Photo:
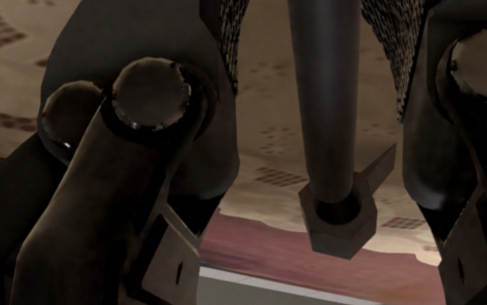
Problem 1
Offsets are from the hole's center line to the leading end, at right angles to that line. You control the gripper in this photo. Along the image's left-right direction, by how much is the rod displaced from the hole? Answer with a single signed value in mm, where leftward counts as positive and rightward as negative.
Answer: +2 mm
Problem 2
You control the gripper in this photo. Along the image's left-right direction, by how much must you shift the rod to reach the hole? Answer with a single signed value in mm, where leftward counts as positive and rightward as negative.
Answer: -2 mm
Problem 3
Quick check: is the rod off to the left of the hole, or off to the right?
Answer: It's off to the left.
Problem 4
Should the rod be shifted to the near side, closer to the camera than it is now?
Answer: No
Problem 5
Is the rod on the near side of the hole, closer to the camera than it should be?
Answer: Yes
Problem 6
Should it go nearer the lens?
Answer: No
